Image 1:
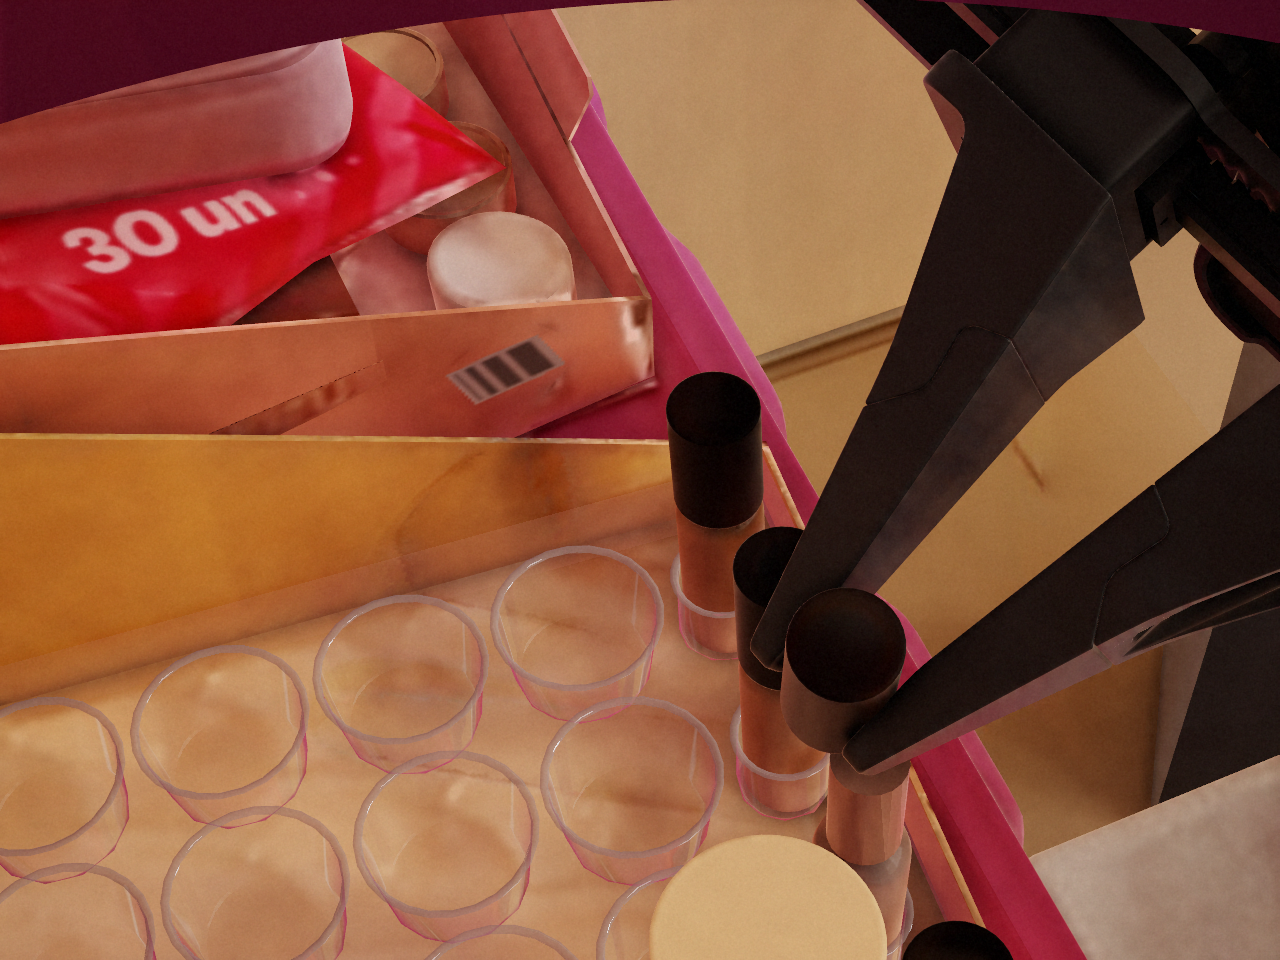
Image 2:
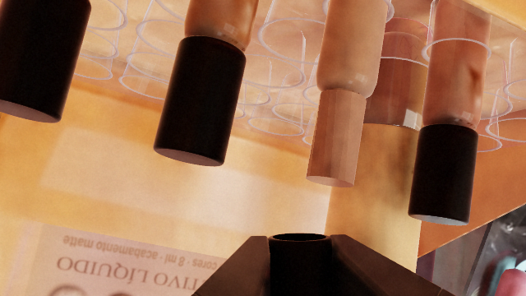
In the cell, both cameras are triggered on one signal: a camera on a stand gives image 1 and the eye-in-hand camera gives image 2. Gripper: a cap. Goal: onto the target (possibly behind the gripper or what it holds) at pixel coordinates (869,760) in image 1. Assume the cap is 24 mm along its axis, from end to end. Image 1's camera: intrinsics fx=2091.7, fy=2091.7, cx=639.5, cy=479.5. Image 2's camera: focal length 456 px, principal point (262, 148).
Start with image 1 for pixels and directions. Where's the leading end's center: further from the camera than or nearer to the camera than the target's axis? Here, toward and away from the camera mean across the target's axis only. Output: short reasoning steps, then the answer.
Image 1: leading end at (835, 700), target at (869, 760)
Image 2: leading end at (299, 236), target at (329, 181)
Let g be the gap along the axis, d the offset away from image 1's camera, and s the offset to the right in image 1
s ≈ -5.1 mm
In image 1 it looks 7.3 mm out along the axis: 0.5 g + 0.87 d + 0.02 s = 7.3
In image 2 it looks 13.4 mm out along the axis: 0.99 g - 0.14 d - 0.1 s = 13.4
Solving: g = 13.2 mm, d = 0.9 mm
Answer: Further
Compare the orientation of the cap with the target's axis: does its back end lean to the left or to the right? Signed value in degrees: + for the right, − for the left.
2
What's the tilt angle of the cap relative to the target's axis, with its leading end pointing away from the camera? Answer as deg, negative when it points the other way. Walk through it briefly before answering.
If it were straight, the cap would be seen about 31° from end-on
It's seen about 17° from end-on
Its back end leans 31 - 17 = 14° nearer to the camera, so its leading end points further from the camera
Answer: 14
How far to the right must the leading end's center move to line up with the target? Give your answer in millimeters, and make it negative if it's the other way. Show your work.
Leading end at (835, 700), target at (869, 760)
Gap along the axis ≈ 13.2 mm
Pushed straight on, it lands at (833, 751)
Its miss has a component of 37.5 px to the left
Scale that way ≈ 7.36 px/mm
Offset = 37.5 / 7.36 = 5.1 mm
Answer: 5.1
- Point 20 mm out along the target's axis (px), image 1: (876, 682)
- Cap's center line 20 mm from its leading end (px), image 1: (842, 655)
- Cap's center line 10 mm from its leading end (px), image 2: (300, 281)
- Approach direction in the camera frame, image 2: [0.19, -0.96, 0.22]
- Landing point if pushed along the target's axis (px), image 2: (309, 180)
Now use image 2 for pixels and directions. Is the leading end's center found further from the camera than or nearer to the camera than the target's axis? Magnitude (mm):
Further, 2.4 mm
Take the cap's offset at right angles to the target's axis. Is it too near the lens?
No
